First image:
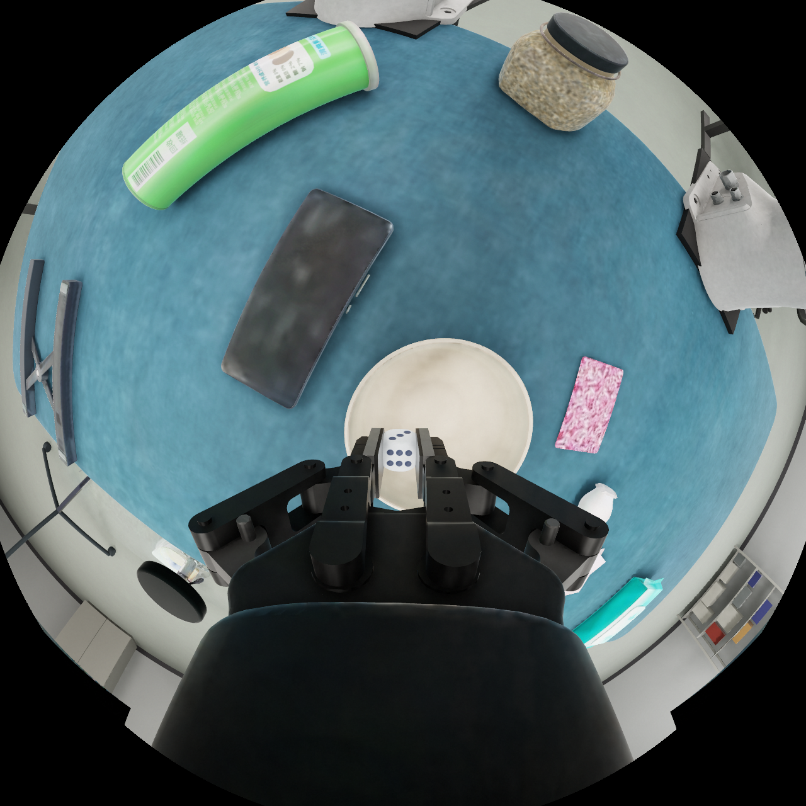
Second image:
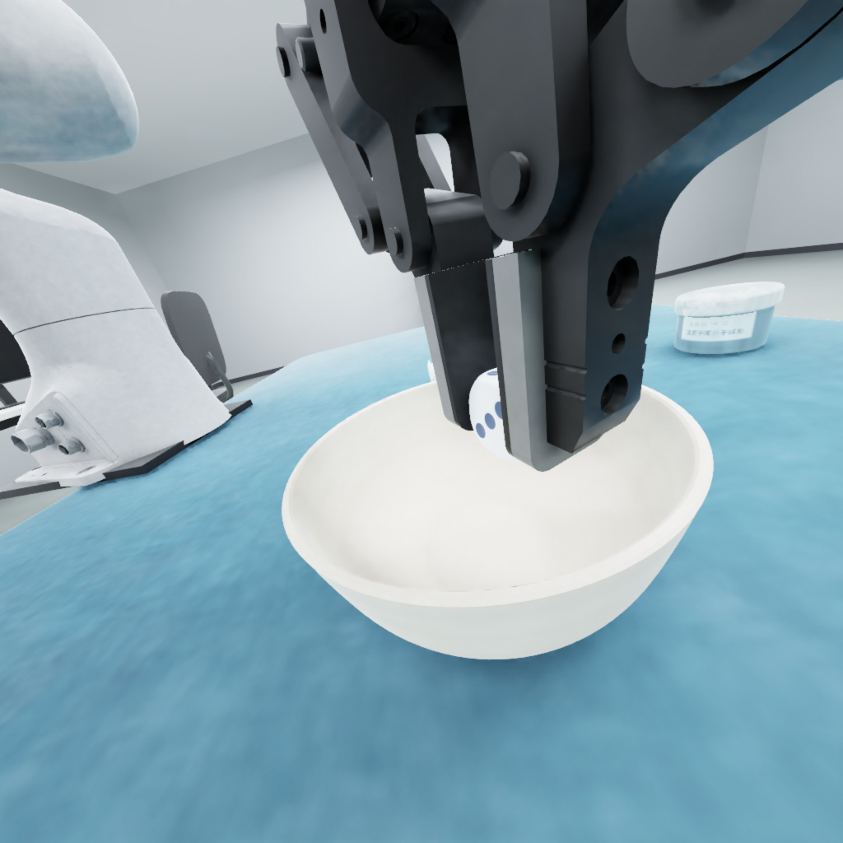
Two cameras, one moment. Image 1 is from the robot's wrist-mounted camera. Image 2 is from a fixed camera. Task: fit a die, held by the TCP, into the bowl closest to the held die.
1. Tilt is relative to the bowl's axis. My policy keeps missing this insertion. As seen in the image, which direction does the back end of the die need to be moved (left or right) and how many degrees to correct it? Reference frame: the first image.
Right, 1.9 degrees
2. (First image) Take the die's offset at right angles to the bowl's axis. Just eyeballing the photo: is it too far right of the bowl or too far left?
It's too far left.
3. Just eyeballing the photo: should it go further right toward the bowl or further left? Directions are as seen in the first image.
It should go further right.
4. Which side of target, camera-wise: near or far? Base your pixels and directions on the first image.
Near.
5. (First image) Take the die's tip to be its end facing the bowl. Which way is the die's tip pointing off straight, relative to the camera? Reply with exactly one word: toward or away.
toward
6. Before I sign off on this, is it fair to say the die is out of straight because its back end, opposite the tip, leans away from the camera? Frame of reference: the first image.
Yes
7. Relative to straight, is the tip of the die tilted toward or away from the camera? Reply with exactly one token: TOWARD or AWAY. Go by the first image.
TOWARD
